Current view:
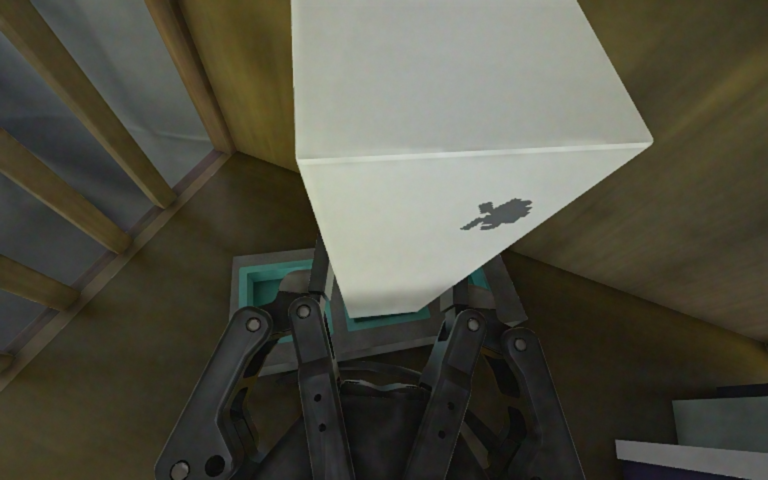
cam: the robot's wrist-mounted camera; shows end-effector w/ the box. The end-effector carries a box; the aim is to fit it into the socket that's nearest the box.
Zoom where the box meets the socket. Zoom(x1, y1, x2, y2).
zoom(160, 0, 600, 440)
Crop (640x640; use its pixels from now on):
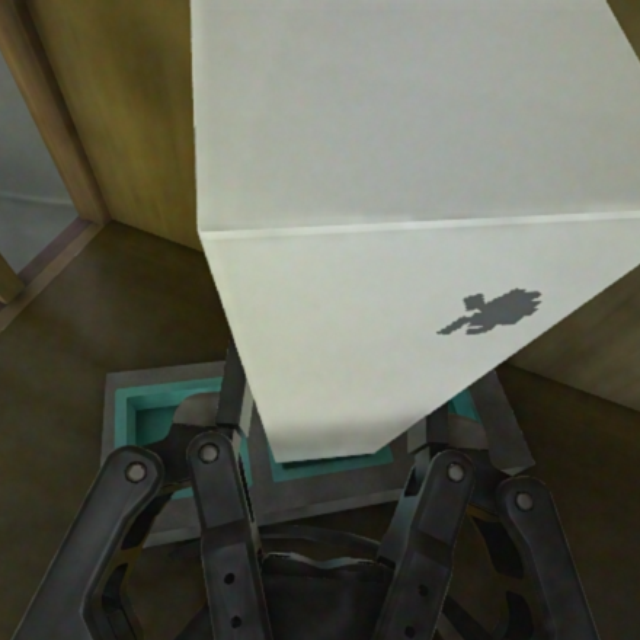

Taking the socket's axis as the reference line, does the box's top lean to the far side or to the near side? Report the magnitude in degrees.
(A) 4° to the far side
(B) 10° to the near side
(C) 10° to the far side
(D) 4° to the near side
B

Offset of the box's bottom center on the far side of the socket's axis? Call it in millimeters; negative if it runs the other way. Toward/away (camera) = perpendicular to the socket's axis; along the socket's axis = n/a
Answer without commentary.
0.2

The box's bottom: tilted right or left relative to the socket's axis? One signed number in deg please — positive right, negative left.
0

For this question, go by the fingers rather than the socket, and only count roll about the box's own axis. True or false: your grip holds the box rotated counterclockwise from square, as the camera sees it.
True

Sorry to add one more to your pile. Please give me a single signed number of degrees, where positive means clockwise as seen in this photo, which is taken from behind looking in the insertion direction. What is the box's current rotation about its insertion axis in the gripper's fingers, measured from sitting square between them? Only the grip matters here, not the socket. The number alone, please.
-10

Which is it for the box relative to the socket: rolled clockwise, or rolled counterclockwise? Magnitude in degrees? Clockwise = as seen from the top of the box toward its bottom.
Clockwise, 4°

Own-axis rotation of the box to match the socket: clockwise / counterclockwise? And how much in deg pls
Counterclockwise, 4°

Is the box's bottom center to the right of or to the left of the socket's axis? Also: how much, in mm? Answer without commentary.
Left, 2.2 mm

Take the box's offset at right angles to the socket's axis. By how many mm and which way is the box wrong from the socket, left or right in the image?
2.2 mm left
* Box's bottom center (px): [319, 410]
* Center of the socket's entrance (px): [322, 416]
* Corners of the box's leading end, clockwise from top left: [267, 369], [361, 362], [374, 453], [273, 463]
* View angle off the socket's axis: 23°
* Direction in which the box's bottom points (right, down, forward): [-0.07, 0.36, 0.93]
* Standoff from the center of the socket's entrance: 5.2 mm
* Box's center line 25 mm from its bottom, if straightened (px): [326, 387]
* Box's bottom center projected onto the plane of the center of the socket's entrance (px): [318, 414]
